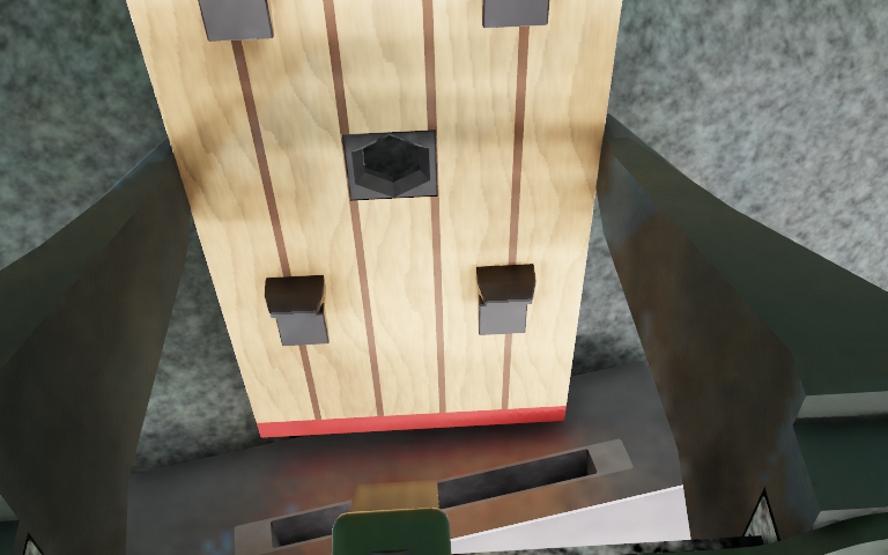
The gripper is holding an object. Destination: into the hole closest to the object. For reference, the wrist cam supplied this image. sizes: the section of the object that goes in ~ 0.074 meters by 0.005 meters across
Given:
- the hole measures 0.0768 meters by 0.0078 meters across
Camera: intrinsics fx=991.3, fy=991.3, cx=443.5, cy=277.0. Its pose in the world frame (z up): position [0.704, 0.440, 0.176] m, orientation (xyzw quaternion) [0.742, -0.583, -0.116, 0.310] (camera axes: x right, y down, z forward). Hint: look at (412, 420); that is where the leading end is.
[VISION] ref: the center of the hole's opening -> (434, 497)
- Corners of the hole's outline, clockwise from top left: (270, 521), (587, 448), (597, 473), (272, 548)
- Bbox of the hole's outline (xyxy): [270, 448, 597, 548]
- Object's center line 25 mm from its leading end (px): (407, 362)
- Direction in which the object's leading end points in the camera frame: [0.02, 0.64, 0.77]
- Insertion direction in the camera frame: [0.11, 0.78, 0.62]
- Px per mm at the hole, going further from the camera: 3.4
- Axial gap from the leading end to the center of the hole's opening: 5.7 mm
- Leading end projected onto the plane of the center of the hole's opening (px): (415, 436)
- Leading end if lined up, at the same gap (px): (431, 481)

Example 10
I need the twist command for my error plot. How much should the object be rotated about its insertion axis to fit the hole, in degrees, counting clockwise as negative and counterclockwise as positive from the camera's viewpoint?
9°

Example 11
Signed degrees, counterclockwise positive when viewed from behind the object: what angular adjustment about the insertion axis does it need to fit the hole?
+9

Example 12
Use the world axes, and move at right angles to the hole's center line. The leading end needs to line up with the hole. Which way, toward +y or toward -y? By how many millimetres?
1.0 mm -y

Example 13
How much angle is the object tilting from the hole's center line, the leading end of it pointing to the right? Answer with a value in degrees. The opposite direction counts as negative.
-3

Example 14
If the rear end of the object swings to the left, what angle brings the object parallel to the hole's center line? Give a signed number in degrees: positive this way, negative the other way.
3

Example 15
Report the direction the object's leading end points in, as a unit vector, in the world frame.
[-0.91, -0.35, -0.21]

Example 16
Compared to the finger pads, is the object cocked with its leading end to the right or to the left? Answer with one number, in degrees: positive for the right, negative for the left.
0

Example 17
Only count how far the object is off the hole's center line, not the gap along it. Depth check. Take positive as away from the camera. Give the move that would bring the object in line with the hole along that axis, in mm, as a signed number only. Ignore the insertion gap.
-19.8

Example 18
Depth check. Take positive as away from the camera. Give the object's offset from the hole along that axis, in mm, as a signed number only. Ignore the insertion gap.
+19.8

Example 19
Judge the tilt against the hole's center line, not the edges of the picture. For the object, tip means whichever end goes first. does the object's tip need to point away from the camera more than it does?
no

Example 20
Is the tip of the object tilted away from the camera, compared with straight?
Yes

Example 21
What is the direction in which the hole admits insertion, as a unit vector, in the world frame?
[-0.91, -0.41, 0.00]
